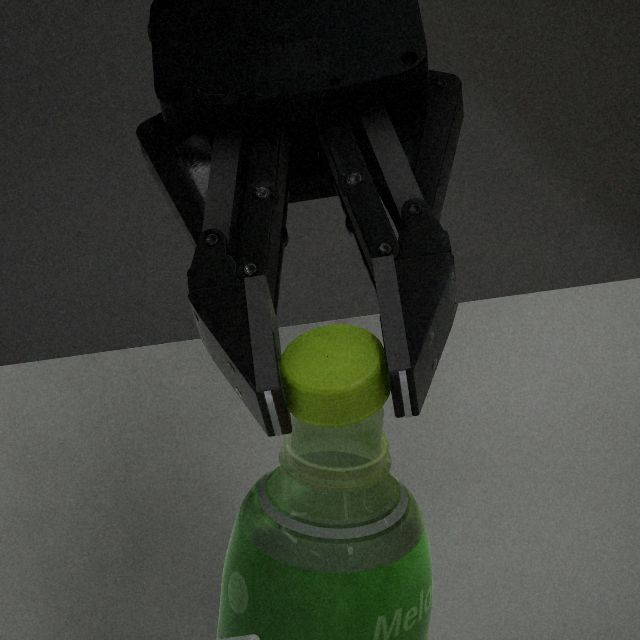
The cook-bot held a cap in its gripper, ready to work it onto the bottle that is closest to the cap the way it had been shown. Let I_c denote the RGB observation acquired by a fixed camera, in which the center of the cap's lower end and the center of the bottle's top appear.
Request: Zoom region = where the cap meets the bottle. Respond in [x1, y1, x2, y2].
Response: [240, 310, 420, 490]
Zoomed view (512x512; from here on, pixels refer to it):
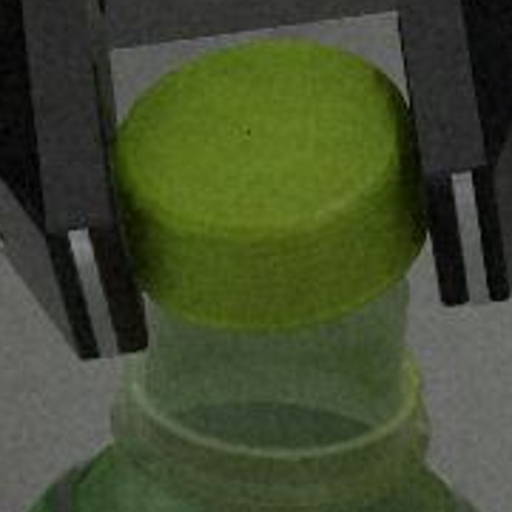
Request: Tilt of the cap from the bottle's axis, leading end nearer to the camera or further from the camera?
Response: further
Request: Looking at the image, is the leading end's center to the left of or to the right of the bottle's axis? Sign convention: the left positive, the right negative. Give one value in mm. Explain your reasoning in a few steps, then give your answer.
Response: Leading end at (277, 227), bottle at (279, 284)
Gap along the axis ≈ 6.5 mm
Pushed straight on, it lands at (274, 284)
Its miss has a component of 5.5 px to the left
Scale that way ≈ 10.23 px/mm
Offset = 5.5 / 10.23 = 0.5 mm
Answer: 0.5
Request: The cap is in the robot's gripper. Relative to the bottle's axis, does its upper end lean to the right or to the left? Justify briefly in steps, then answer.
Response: Leading end at (277, 227)
10 mm back along its center line: (263, 151)
If it were straight, that would be at (283, 138)
The difference has a component of 19.4 px to the left
At about 10.4 px/mm, that's 19.4 / 10.4 = 1.9 mm
Its upper end leans asin(1.9 / 10) = 11° that way, so its leading end points to the right
Answer: left
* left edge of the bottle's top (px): (147, 276)
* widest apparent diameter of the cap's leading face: 308 px
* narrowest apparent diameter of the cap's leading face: 205 px
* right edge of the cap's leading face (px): (431, 216)
